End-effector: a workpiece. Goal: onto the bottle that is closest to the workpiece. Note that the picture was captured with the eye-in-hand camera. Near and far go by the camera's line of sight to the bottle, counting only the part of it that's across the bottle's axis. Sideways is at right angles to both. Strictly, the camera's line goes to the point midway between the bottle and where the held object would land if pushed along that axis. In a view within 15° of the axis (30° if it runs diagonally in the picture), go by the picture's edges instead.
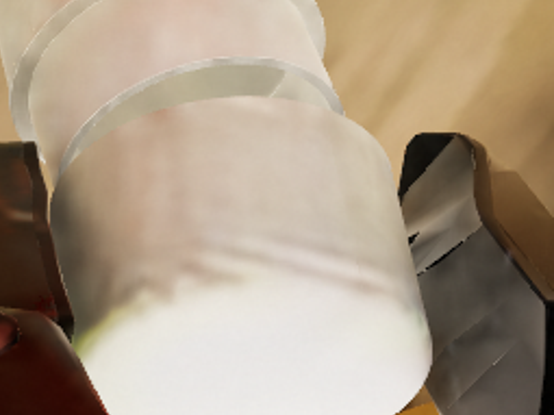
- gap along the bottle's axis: 5.3 mm
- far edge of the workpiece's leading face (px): (251, 289)
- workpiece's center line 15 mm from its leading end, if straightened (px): (265, 328)
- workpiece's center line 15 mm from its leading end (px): (242, 338)

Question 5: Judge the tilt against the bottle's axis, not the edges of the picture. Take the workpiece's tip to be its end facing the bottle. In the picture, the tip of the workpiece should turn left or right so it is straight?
left

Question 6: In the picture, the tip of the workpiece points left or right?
right
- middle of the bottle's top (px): (201, 165)
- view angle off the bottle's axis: 52 degrees
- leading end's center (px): (218, 203)

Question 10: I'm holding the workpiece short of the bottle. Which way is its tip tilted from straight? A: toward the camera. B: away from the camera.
A

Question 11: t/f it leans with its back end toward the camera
false
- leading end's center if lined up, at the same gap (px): (216, 205)
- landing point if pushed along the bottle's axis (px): (203, 162)
